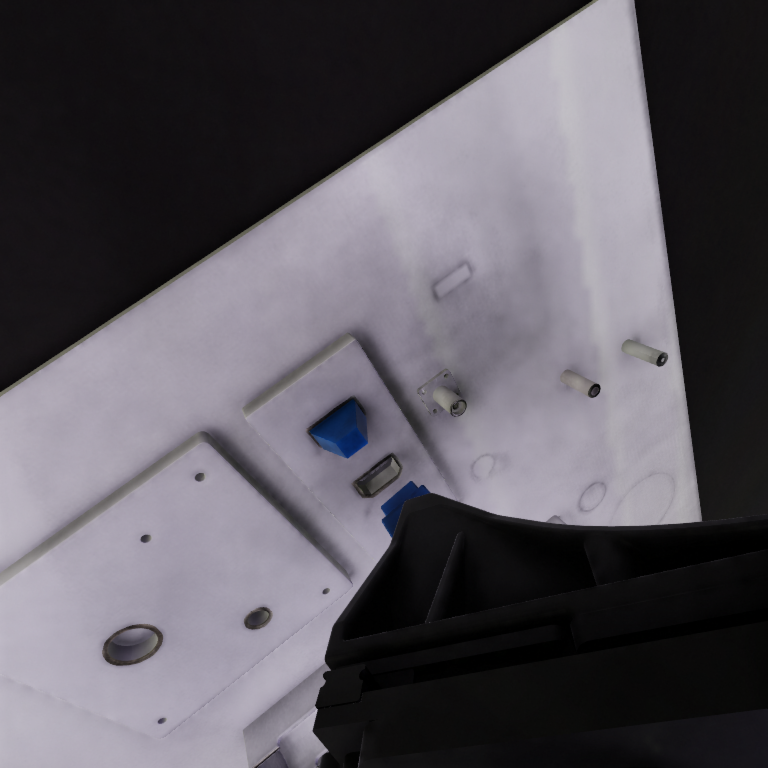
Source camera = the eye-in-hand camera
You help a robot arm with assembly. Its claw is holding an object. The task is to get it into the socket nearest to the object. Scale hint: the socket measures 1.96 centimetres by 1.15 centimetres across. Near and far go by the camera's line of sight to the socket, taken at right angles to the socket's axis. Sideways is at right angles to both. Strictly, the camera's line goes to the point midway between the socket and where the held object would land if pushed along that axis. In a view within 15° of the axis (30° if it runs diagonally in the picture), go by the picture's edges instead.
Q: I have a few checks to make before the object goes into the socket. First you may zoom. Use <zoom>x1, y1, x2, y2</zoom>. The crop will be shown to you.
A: <zoom>330, 430, 430, 530</zoom>
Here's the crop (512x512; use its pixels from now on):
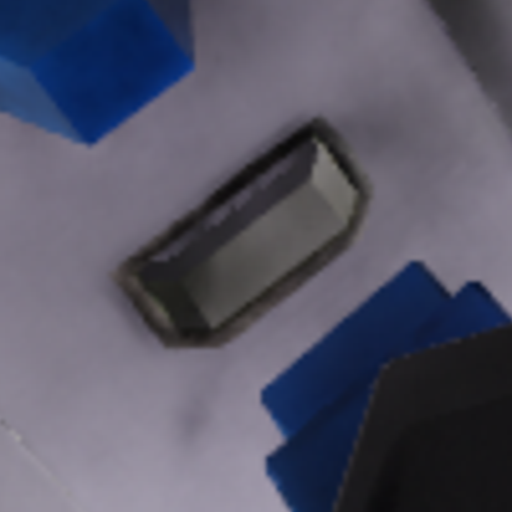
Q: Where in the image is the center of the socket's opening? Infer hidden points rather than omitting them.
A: [254, 243]
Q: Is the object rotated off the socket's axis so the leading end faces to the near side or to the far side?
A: far side
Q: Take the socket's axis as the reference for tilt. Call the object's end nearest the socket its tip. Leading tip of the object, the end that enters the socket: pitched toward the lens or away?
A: Away
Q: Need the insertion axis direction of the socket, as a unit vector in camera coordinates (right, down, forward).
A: [-0.41, -0.39, 0.83]
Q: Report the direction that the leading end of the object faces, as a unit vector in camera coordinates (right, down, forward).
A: [-0.30, -0.22, 0.93]
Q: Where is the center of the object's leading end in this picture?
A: [365, 357]
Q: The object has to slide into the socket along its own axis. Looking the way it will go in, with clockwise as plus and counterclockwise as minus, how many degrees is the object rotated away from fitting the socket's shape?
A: -4°
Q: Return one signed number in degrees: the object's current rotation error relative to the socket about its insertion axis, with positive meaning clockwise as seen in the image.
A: -4
